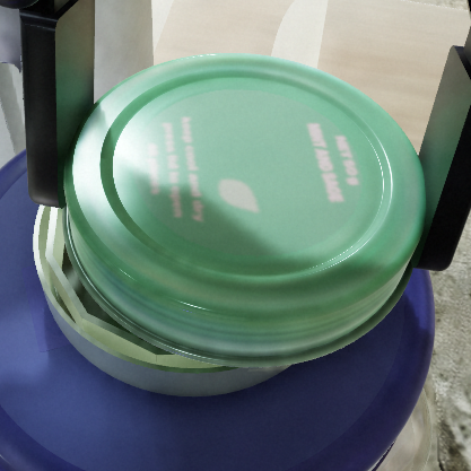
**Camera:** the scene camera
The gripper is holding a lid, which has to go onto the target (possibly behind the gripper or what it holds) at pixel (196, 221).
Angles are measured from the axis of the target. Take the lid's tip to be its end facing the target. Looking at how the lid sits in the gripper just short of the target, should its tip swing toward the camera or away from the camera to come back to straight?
Its tip should swing 2.8° away from the camera.

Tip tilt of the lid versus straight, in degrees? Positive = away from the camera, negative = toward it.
-2.8°
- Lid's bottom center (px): (242, 210)
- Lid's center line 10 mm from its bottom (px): (246, 177)
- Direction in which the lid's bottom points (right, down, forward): [-0.08, 0.62, 0.78]
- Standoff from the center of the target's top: 4.9 mm
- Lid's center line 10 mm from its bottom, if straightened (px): (246, 179)
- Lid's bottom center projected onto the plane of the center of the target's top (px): (240, 224)
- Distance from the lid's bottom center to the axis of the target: 9.5 mm
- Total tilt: 2.9°
